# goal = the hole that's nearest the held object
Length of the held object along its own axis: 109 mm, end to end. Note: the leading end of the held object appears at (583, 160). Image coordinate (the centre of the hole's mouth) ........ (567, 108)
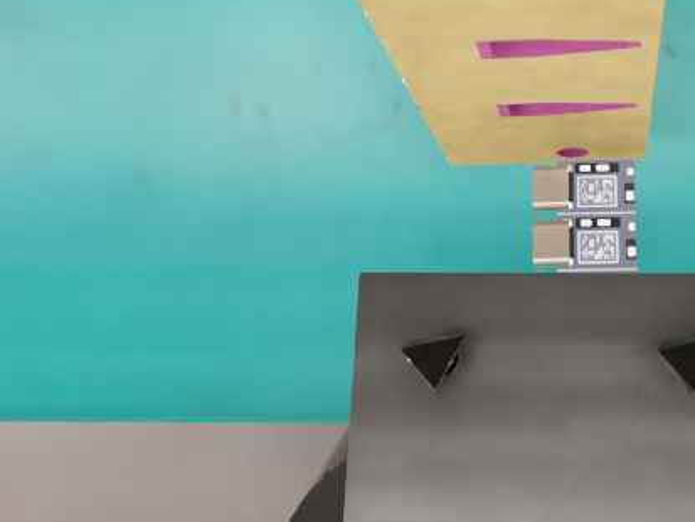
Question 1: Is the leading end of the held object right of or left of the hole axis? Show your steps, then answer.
Leading end at (583, 160), hole at (567, 108)
Gap along the axis ≈ 11.5 mm
Pushed straight in, it lands at (581, 104)
Its miss has a component of 14.7 px right
Scale that way ≈ 5.03 px/mm
Offset = 14.7 / 5.03 = 2.9 mm
Final answer: Right
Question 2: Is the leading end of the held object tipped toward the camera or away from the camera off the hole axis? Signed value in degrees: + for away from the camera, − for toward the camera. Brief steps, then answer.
If it were straight, the held object would be seen about 73° from end-on
It's seen about 73° from end-on
Its rear end leans 73 - 73 = 0°
Final answer: 0
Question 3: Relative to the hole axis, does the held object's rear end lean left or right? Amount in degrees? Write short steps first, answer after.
Leading end at (583, 160)
10 mm back along its center line: (585, 210)
If it were straight, that would be at (585, 210)
The difference has a component of 0.2 px left
At about 5.22 px/mm, that's 0.2 / 5.22 = 0.0 mm
Its rear end leans asin(0.0 / 10) = 0° that way
Final answer: 0°
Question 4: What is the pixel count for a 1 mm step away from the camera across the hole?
1.7
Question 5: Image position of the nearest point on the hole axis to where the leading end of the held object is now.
(568, 163)
